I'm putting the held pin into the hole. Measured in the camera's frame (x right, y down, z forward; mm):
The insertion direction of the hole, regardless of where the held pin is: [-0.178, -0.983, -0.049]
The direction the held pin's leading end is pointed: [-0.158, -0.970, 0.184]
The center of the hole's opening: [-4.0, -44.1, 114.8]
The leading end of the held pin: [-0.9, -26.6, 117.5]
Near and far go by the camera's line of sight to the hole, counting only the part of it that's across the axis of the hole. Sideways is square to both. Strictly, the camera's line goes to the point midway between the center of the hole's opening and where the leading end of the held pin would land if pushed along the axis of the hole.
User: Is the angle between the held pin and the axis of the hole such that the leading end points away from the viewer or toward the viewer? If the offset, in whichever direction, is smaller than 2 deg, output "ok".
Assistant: away
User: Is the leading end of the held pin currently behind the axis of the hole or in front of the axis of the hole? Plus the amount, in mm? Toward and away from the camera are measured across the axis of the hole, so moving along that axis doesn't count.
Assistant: behind, 1.8 mm
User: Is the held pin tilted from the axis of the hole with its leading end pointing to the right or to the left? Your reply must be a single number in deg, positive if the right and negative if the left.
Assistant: 1
